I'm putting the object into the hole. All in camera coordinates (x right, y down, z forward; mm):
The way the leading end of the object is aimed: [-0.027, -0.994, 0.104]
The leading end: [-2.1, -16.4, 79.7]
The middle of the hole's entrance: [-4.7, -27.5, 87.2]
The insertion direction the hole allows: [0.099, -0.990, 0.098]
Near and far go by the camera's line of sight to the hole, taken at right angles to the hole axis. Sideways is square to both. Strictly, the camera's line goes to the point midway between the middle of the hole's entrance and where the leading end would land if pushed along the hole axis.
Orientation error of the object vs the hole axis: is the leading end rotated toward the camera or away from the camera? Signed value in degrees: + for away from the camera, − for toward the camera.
1
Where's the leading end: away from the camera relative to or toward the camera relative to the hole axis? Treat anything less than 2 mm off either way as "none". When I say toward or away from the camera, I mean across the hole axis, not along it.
toward
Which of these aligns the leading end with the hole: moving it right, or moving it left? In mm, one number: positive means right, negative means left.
-3.2
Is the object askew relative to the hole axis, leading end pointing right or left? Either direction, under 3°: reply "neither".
left
